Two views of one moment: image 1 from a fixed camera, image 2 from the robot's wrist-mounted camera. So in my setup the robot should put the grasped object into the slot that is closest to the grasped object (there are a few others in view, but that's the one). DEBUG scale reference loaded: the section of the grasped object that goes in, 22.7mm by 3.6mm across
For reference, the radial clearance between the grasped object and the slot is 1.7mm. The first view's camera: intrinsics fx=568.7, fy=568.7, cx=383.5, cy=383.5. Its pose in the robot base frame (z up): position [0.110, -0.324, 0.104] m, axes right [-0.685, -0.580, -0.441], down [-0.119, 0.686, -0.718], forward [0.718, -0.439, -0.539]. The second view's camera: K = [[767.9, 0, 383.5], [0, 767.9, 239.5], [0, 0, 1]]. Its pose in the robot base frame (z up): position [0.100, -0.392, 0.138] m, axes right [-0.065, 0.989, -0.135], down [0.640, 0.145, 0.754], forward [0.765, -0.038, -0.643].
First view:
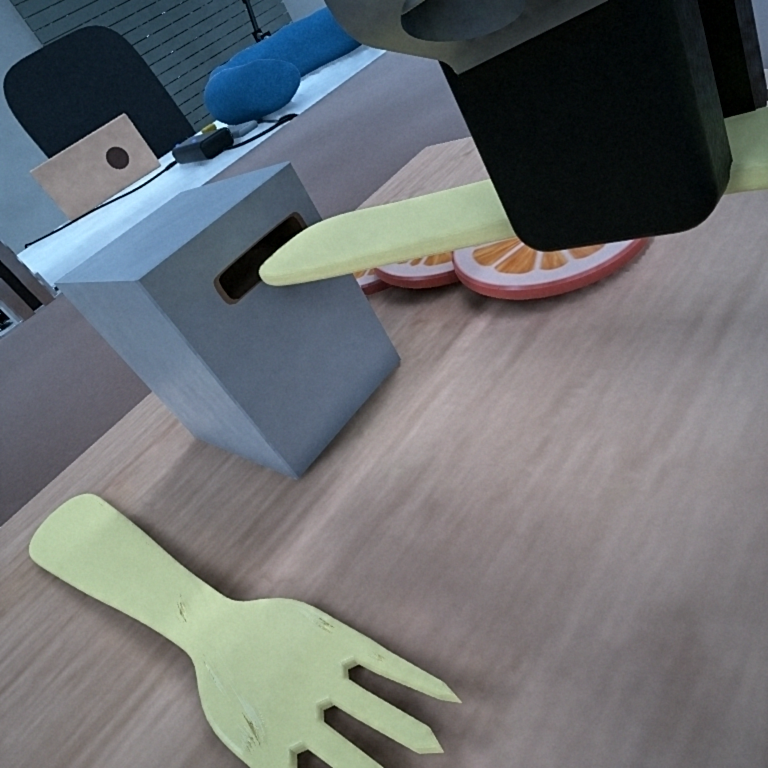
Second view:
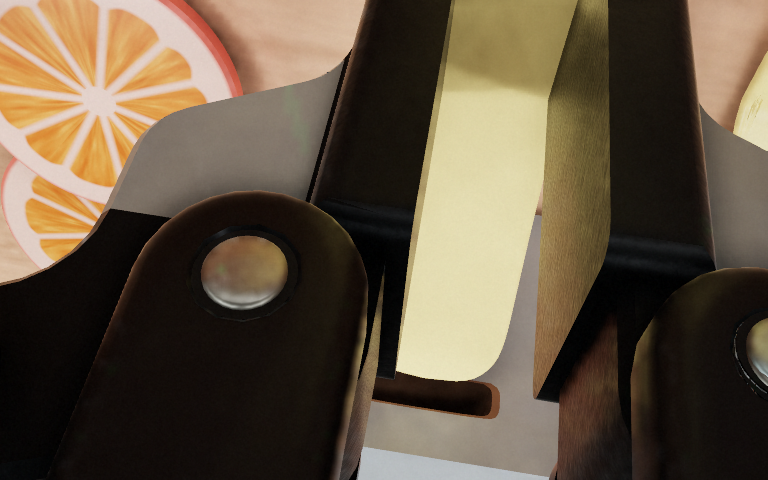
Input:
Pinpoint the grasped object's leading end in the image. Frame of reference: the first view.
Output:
(280, 255)
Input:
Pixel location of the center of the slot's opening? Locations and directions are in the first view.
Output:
(264, 256)
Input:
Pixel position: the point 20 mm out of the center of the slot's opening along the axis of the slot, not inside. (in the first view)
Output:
(316, 252)
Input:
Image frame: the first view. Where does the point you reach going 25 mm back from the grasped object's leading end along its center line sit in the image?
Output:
(349, 238)
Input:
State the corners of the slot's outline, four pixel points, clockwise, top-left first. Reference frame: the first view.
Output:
(215, 278), (293, 212), (308, 237), (233, 303)
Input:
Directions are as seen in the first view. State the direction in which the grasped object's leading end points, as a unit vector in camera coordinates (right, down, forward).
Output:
[-0.66, -0.04, 0.75]
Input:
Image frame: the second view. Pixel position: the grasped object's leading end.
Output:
(426, 372)
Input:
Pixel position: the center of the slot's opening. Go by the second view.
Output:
(422, 390)
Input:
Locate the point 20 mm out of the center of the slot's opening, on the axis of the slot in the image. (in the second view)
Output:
(434, 331)
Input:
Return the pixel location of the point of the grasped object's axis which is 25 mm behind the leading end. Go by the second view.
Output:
(439, 301)
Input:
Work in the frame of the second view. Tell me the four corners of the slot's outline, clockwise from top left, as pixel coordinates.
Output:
(356, 363), (492, 385), (490, 418), (350, 396)
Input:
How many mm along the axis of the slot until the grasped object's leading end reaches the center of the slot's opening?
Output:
7 mm
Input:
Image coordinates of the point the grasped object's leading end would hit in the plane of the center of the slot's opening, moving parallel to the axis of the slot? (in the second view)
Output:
(422, 390)
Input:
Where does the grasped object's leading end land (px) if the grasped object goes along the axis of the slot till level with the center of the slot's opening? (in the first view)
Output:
(264, 256)
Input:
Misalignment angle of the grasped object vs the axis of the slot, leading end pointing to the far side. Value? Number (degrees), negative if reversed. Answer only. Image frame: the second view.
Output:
5
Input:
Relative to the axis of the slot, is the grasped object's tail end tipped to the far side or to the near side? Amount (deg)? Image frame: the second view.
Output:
5° to the near side
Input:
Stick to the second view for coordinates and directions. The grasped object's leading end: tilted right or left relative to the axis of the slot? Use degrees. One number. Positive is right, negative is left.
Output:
1
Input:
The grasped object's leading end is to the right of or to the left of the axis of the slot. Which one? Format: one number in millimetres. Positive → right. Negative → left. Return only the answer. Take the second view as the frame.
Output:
0
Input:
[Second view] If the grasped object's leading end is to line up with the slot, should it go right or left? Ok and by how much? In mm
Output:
0 mm
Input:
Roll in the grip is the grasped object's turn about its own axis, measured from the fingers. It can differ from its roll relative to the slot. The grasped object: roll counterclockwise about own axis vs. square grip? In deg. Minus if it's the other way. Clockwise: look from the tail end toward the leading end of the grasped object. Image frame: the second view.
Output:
0
